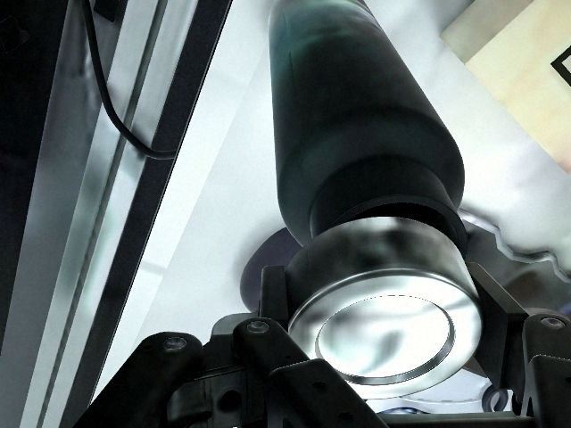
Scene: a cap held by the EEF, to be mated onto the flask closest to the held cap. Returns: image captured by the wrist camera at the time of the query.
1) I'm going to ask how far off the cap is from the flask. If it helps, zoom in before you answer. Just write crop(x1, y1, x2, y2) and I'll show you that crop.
crop(250, 118, 560, 428)
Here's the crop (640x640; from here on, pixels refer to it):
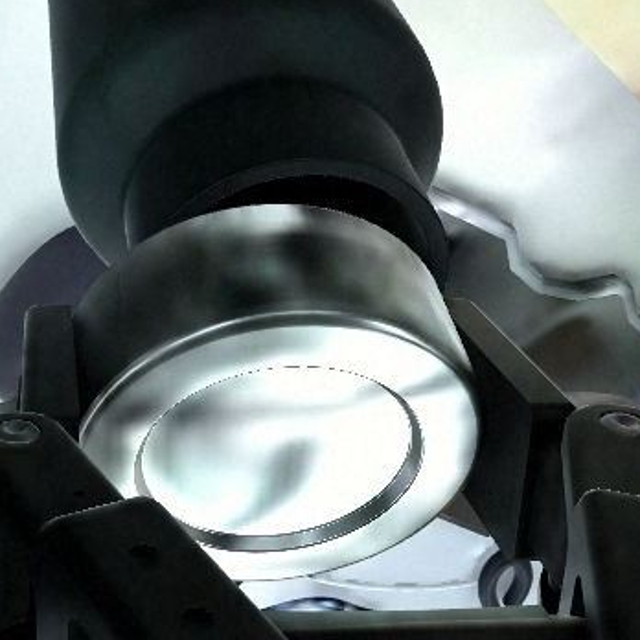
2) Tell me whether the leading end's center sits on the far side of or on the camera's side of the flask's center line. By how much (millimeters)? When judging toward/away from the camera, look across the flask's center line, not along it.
2 mm to the far side
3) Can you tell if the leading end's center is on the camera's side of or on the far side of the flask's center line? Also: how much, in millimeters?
2 mm to the far side
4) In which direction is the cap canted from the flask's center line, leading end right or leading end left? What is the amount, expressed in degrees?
1° right
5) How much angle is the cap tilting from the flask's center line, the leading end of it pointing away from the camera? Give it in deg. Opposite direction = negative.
-2
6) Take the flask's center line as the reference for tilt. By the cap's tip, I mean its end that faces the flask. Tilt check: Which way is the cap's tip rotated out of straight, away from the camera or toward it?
The tip is rotated 2° toward the camera.
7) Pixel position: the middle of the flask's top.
[292, 289]
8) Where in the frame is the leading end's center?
[252, 349]
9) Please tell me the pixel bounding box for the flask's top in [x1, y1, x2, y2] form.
[136, 159, 451, 399]
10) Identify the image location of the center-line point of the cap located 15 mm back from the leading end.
[269, 426]
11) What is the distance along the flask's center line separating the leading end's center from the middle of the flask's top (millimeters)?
8
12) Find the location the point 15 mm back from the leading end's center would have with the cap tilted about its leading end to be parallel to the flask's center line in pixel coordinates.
[271, 424]
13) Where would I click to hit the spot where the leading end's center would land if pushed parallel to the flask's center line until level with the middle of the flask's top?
[242, 312]
